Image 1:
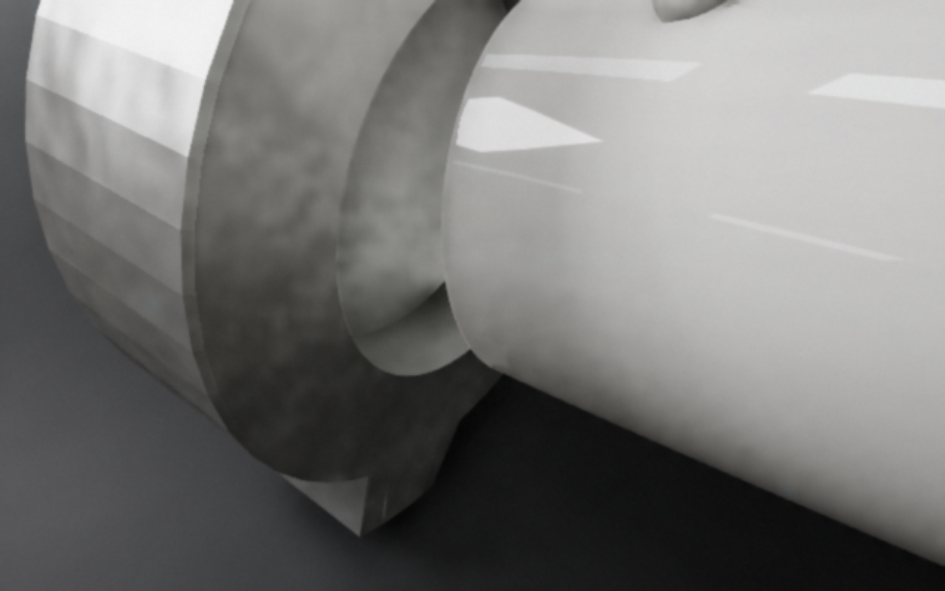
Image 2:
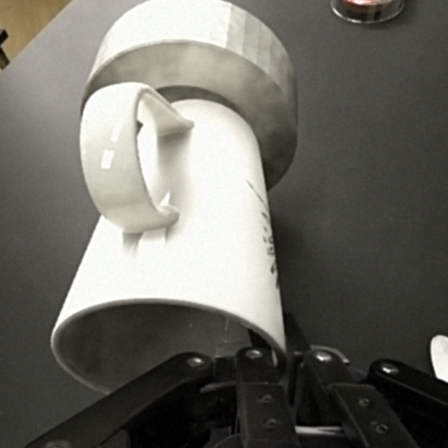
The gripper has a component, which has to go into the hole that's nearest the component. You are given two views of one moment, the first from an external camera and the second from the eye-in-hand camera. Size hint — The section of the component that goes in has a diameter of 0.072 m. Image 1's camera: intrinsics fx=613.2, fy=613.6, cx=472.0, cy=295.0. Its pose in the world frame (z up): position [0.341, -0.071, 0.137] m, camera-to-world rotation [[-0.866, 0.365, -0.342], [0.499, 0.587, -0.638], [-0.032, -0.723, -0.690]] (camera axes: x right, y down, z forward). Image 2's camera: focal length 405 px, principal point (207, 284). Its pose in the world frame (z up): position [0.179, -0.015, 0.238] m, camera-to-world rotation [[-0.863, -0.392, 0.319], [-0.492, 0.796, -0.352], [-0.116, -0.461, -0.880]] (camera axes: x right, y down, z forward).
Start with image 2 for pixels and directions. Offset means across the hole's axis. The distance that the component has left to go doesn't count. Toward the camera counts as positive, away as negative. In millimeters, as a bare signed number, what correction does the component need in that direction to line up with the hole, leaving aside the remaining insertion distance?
-1.5
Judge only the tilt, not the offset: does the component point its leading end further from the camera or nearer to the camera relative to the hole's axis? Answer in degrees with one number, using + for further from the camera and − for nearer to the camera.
11
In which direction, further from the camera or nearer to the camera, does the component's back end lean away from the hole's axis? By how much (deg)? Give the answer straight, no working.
11 deg nearer
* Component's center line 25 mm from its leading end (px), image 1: (688, 210)
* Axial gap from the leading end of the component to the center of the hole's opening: 10.0 mm
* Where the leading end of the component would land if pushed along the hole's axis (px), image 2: (199, 145)
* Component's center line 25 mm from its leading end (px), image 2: (193, 187)
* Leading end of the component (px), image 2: (197, 158)
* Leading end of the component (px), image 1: (552, 191)
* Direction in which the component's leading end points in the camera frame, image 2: [0.07, -0.79, 0.61]
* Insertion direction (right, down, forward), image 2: [0.10, -0.89, 0.45]
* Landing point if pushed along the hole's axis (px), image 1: (507, 174)
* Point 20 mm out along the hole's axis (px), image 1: (583, 225)
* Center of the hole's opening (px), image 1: (488, 189)
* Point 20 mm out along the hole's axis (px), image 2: (184, 171)
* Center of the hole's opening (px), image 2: (188, 145)
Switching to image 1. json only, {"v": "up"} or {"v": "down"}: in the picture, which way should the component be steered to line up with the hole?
{"v": "down"}
